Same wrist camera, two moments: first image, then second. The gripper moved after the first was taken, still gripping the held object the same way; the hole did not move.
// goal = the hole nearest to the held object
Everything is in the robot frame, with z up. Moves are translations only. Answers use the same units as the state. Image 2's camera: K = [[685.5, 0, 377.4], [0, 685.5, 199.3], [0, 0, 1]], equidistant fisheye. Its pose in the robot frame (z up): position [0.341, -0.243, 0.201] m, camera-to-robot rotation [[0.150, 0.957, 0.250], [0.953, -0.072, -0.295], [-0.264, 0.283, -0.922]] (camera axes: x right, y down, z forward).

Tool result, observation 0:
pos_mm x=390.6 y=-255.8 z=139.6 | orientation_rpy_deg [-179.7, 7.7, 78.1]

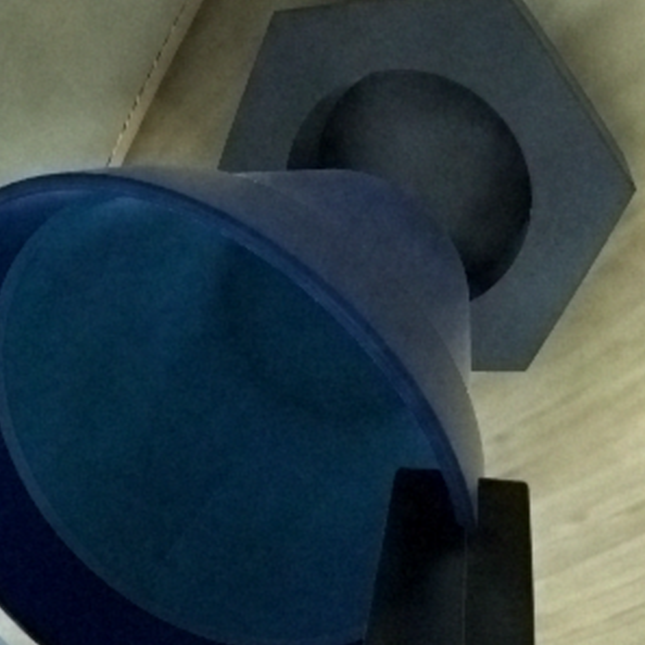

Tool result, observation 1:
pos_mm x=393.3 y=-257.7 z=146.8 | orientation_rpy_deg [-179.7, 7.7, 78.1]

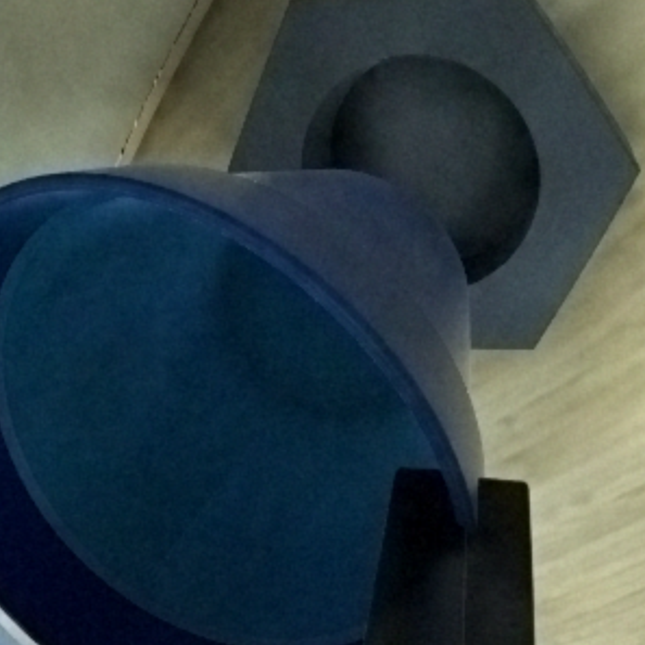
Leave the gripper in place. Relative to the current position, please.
x=0.0 y=0.0 z=0.0
